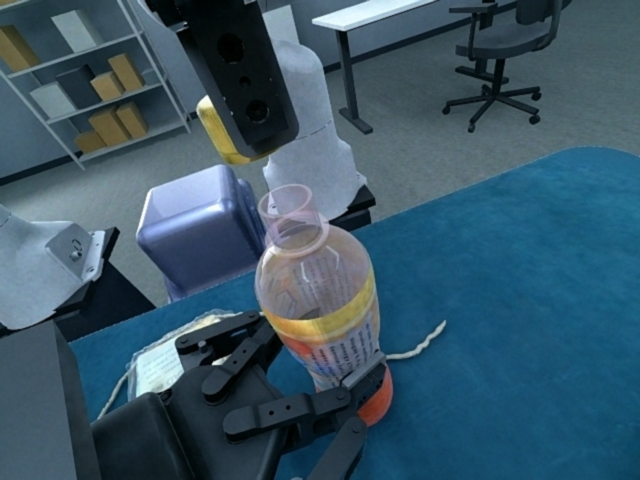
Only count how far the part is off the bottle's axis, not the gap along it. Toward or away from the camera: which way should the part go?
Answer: Toward the camera

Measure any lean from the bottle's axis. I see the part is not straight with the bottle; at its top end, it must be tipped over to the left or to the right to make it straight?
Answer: It must be tipped to the right.

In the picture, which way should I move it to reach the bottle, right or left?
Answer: right

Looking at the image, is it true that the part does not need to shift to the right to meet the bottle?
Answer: No
